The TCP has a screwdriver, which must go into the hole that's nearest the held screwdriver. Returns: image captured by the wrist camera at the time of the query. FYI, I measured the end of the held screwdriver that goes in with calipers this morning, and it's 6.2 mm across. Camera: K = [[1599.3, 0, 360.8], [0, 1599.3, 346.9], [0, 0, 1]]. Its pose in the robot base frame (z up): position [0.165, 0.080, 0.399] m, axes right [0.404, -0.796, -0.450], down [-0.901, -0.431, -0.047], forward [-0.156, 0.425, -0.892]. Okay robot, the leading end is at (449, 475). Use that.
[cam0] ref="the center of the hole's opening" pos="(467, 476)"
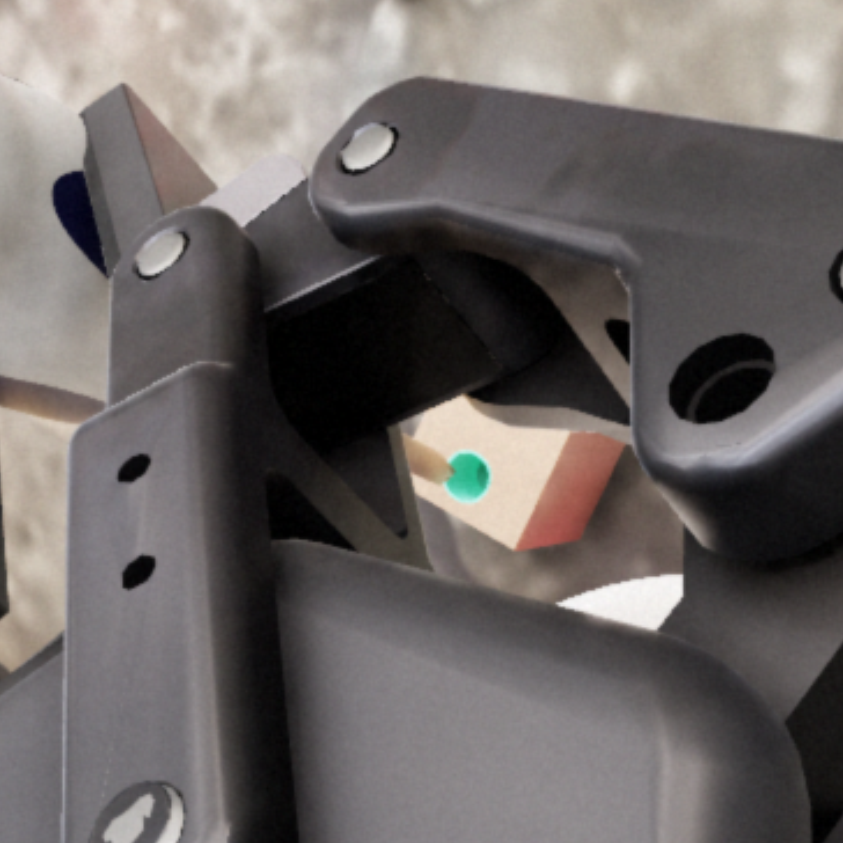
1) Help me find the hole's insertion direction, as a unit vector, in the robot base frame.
[0.00, 0.00, -1.00]
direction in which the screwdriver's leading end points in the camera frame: [0.32, 0.21, 0.92]
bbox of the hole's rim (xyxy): [445, 453, 488, 500]

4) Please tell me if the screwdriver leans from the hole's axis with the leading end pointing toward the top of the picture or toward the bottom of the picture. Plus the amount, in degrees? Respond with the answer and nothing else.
9° down

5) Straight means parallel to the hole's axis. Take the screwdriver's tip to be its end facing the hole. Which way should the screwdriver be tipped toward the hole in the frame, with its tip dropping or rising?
rising
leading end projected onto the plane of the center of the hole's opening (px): (463, 474)

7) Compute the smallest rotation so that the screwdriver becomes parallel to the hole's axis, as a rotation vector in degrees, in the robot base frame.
[-3, -12, 0]
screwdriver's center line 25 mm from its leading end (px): (414, 457)

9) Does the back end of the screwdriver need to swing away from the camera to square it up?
Yes

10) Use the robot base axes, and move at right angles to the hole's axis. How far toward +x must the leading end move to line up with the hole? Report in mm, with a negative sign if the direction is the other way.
0
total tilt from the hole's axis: 12°
